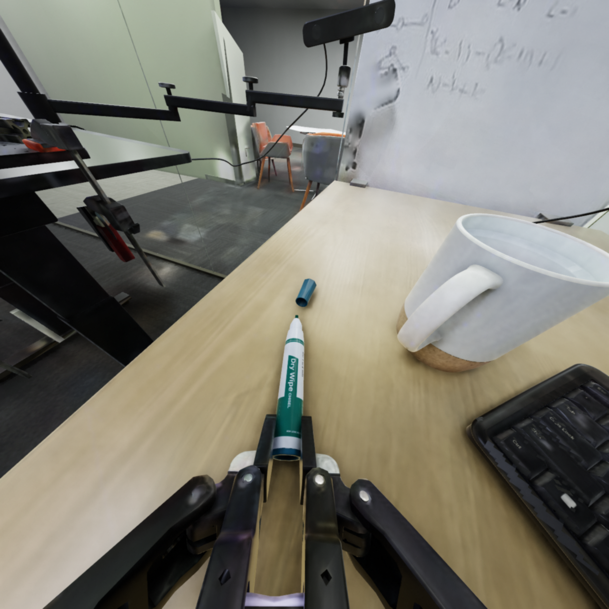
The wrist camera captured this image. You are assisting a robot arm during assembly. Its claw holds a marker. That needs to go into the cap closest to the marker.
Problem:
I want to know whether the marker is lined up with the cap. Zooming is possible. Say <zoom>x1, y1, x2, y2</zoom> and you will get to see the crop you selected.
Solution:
<zoom>250, 260, 350, 360</zoom>
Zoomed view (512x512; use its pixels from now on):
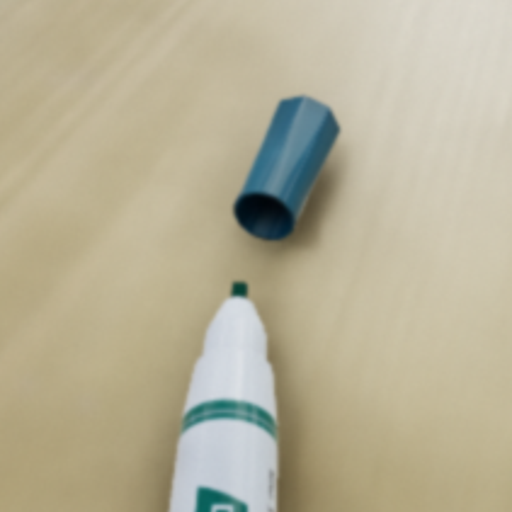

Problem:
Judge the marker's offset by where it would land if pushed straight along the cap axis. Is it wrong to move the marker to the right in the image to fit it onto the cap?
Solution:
Yes

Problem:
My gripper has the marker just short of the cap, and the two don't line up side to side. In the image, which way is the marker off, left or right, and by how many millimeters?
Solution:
Right, 1.3 mm
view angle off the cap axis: 46°
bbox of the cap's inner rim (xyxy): [236, 194, 291, 238]
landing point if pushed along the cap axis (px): (265, 228)
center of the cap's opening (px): (264, 216)

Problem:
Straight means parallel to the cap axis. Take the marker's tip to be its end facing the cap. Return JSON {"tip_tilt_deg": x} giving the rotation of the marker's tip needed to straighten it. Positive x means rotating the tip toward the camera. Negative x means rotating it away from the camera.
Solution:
{"tip_tilt_deg": 7}

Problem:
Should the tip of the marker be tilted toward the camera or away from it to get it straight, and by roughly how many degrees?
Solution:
Toward the camera, 7°
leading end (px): (240, 284)
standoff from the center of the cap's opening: 17.7 mm
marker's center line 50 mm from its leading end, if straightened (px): (150, 486)

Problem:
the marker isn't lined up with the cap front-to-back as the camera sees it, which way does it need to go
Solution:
forward, toward the camera

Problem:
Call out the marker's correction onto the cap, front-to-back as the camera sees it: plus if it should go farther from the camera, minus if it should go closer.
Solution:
-3.4 mm

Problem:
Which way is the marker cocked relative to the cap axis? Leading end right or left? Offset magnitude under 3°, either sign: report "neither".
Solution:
left
